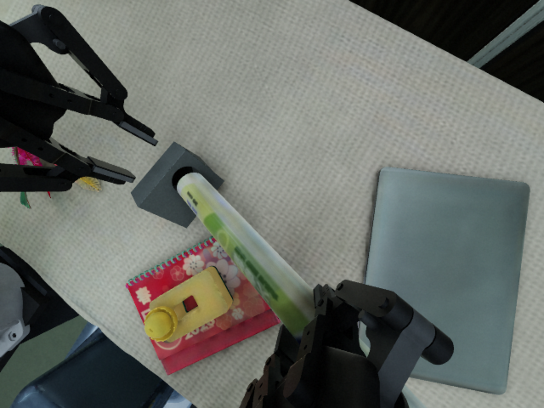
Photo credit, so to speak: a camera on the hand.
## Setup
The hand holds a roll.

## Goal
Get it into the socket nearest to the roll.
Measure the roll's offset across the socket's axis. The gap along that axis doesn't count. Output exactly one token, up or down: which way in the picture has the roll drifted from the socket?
down
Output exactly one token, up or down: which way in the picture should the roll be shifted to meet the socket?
up
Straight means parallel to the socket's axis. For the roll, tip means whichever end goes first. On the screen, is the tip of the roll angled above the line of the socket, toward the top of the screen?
Yes
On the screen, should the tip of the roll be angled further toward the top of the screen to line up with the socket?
No
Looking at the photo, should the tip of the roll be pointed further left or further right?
It should be pointed further right.
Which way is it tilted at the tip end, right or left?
left
